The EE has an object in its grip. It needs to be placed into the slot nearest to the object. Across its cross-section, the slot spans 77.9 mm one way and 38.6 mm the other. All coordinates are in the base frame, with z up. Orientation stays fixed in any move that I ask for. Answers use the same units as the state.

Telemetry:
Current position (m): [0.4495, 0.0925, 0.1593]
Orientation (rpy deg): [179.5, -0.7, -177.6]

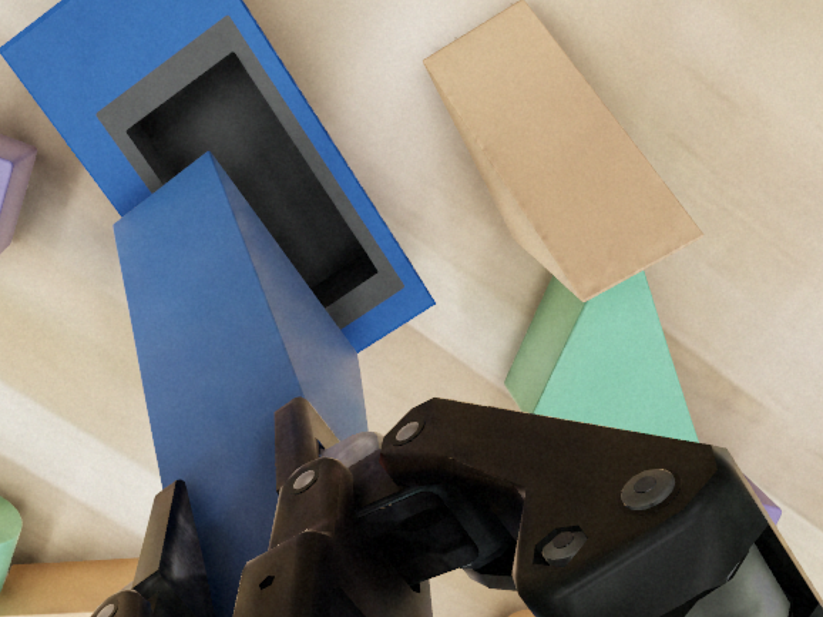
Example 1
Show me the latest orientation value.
[179.5, -0.7, -177.6]
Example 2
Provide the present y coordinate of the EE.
0.0925 m
